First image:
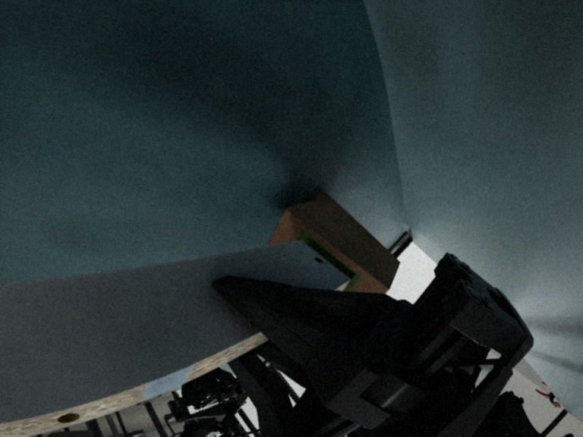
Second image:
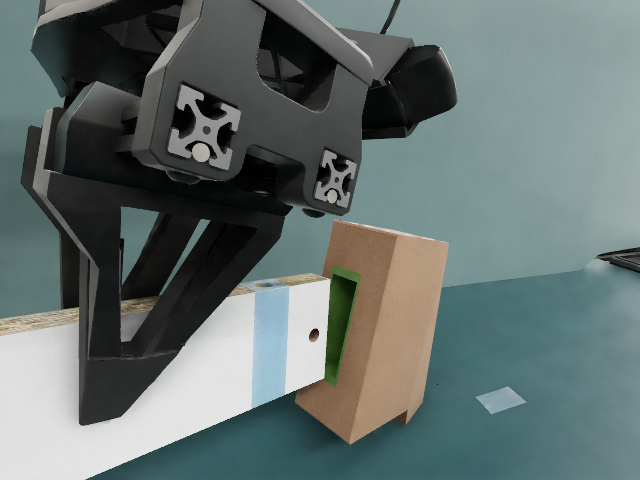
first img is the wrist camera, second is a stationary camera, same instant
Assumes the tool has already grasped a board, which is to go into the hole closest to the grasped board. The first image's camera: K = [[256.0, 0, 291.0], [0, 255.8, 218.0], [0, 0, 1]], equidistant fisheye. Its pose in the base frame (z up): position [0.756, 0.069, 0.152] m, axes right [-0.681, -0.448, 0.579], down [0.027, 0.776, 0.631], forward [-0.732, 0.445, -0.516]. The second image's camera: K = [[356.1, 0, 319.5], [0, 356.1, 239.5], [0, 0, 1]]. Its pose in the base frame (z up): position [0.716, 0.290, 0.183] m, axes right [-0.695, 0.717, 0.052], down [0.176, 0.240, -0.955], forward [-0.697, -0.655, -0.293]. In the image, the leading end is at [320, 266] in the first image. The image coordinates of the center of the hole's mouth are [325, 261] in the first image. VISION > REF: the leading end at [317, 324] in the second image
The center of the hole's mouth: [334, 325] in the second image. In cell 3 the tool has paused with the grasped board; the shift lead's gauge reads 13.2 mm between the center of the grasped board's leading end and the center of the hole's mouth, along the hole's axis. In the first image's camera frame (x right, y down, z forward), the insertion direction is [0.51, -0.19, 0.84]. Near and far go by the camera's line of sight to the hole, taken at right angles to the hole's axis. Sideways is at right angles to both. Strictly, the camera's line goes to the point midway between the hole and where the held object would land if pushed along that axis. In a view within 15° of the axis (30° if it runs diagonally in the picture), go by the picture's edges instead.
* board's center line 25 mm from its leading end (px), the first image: [303, 273]
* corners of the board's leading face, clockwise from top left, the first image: [301, 239], [350, 279], [340, 294], [293, 254]
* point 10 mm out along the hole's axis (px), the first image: [320, 265]
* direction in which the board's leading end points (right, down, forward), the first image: [0.58, -0.03, 0.82]
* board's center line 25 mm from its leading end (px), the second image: [278, 335]
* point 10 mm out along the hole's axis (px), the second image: [322, 327]
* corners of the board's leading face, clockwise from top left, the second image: [310, 272], [330, 279], [324, 378], [305, 366]
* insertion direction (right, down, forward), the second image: [0.66, 0.07, 0.75]
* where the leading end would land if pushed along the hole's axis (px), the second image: [333, 322]
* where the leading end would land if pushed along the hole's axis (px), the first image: [327, 261]
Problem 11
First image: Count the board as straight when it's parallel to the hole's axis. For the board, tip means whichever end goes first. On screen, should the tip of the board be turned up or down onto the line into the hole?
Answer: up
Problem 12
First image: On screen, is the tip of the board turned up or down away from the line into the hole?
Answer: down
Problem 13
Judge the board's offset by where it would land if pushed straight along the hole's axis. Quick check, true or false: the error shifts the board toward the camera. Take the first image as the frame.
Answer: True
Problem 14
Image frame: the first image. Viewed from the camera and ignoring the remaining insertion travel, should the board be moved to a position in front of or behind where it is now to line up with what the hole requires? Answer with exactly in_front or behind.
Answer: behind
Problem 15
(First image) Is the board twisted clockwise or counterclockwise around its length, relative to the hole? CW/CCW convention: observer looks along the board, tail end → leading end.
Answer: counterclockwise
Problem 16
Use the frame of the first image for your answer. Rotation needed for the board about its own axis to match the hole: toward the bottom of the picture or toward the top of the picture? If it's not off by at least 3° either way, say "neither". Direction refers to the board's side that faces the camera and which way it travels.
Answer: down
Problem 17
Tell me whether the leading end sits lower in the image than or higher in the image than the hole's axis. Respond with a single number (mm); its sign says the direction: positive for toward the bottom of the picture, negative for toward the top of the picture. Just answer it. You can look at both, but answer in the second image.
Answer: -1.6
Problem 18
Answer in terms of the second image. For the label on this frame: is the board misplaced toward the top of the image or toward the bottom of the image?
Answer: Top
